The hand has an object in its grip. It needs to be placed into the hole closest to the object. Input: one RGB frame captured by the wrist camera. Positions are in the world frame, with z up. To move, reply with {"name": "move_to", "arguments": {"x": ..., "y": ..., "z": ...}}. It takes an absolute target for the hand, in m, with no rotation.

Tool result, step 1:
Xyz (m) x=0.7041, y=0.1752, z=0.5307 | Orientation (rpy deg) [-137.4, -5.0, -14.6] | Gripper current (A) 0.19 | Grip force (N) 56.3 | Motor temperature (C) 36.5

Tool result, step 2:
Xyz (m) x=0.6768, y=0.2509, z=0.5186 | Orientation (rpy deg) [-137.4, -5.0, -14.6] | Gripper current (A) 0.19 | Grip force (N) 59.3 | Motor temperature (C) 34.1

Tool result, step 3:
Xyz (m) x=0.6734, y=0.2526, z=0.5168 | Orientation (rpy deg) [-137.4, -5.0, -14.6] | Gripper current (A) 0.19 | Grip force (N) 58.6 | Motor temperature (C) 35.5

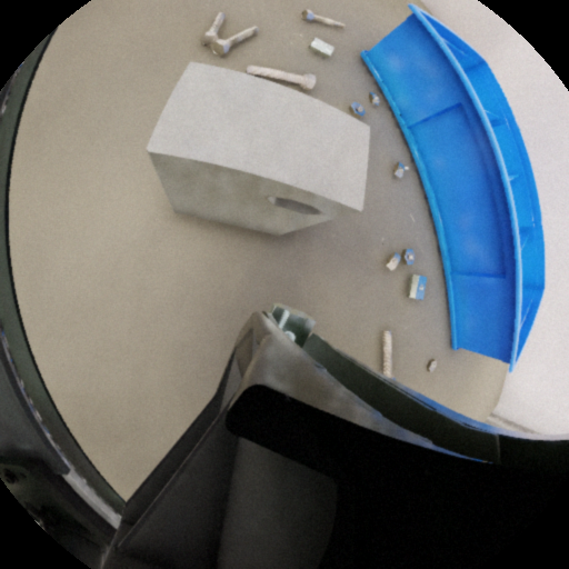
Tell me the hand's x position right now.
0.6734 m

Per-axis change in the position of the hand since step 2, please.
x=-0.0034, y=0.0017, z=-0.0018

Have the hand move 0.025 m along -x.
{"name": "move_to", "arguments": {"x": 0.6484, "y": 0.2526, "z": 0.5168}}
